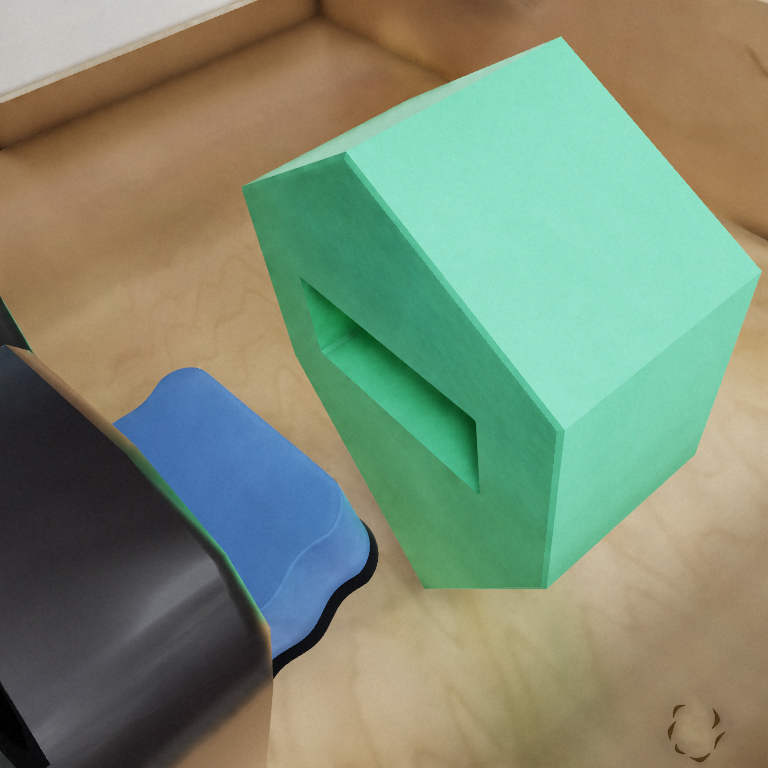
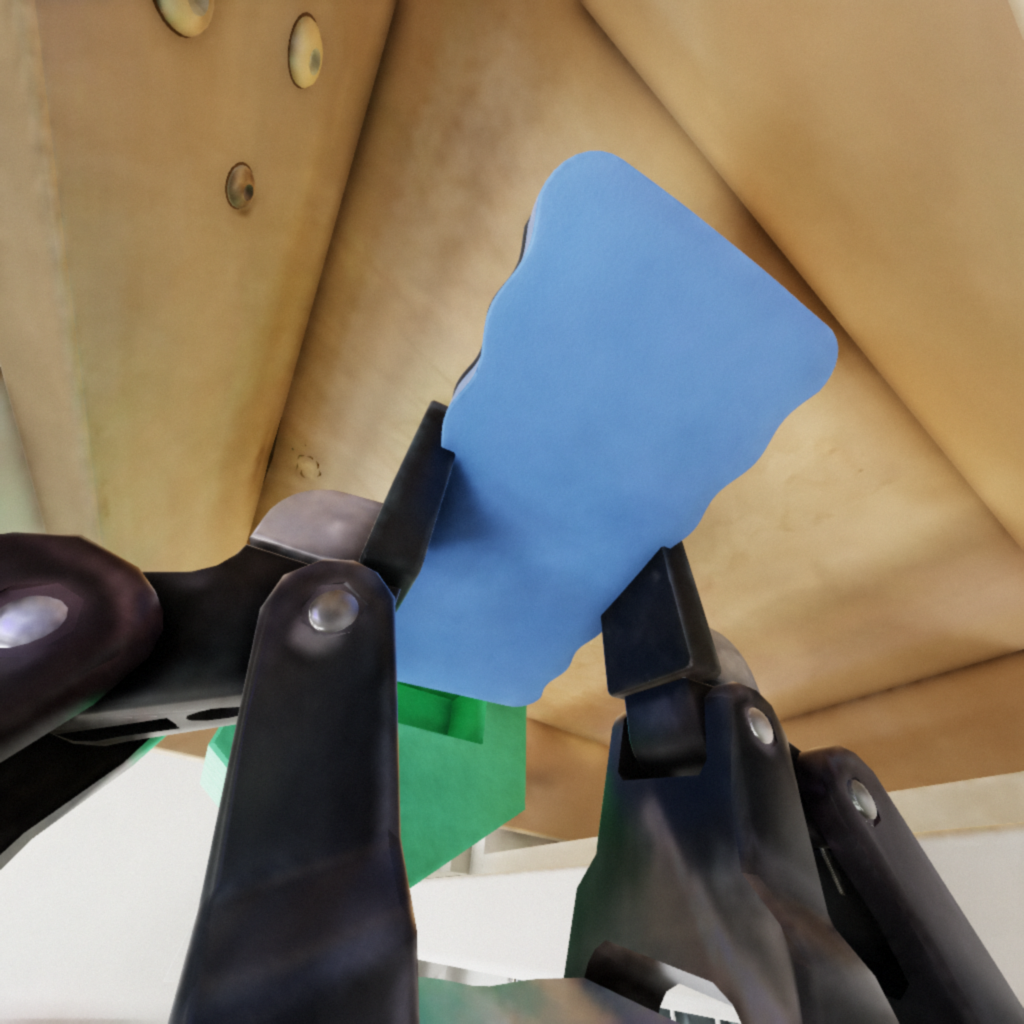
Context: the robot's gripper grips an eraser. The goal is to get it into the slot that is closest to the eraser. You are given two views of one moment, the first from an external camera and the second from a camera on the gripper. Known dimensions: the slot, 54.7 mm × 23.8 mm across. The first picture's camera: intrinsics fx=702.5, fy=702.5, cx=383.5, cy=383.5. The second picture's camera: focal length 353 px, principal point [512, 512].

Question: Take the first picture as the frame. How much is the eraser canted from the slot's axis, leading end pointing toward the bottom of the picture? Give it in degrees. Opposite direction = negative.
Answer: -11

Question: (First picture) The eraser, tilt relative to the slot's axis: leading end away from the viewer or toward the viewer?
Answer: toward

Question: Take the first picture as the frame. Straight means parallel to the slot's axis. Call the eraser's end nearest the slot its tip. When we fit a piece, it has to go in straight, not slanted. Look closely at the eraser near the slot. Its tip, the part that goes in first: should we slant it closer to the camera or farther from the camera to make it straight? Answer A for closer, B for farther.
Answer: B

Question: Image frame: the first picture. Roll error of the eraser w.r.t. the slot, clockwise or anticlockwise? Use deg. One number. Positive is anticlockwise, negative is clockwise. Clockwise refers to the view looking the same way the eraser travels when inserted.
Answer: +1

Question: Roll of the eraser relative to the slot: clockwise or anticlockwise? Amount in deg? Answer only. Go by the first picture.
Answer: 1° anticlockwise
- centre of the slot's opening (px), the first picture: [385, 380]
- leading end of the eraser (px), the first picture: [288, 447]
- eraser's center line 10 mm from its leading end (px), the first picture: [251, 485]
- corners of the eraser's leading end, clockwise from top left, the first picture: [197, 360], [347, 486], [384, 537], [245, 418]
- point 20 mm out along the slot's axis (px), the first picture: [305, 435]
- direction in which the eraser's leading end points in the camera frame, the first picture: [0.68, -0.69, 0.25]
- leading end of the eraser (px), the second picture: [446, 656]
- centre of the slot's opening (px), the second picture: [414, 685]
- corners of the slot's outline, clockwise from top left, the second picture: [347, 625], [489, 673], [482, 745], [313, 700]
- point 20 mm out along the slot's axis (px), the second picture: [440, 661]
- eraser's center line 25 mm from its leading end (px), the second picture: [481, 599]
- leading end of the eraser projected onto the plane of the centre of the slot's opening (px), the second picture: [414, 685]
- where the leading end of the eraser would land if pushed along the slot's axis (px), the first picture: [385, 380]
